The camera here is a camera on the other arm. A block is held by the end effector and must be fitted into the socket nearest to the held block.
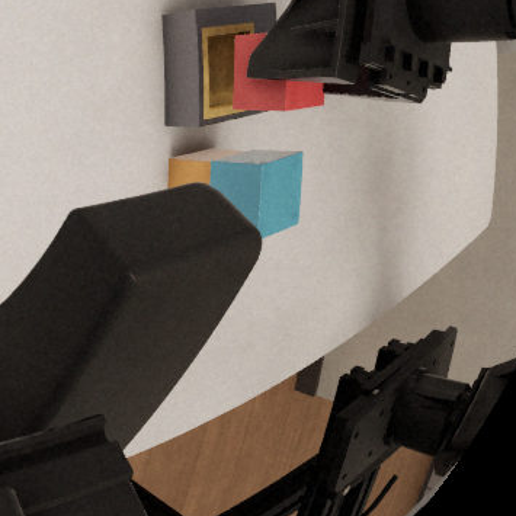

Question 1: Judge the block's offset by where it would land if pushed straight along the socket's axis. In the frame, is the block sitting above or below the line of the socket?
Below
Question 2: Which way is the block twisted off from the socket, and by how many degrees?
Clockwise, 3°
